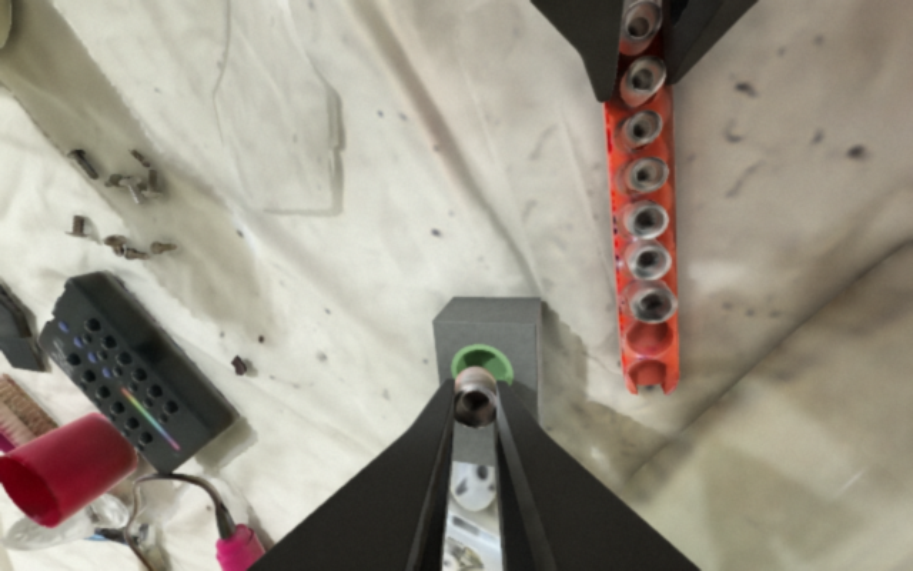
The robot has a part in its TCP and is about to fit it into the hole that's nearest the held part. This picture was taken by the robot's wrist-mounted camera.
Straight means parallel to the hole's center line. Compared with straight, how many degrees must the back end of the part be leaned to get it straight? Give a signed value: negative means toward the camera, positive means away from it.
+17°

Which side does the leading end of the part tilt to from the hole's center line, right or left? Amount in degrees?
Left, 8 degrees
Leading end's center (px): (475, 386)
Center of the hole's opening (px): (481, 372)
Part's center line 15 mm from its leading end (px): (476, 404)
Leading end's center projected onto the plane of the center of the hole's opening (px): (481, 371)
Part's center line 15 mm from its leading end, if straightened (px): (464, 414)
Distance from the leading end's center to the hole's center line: 0 mm
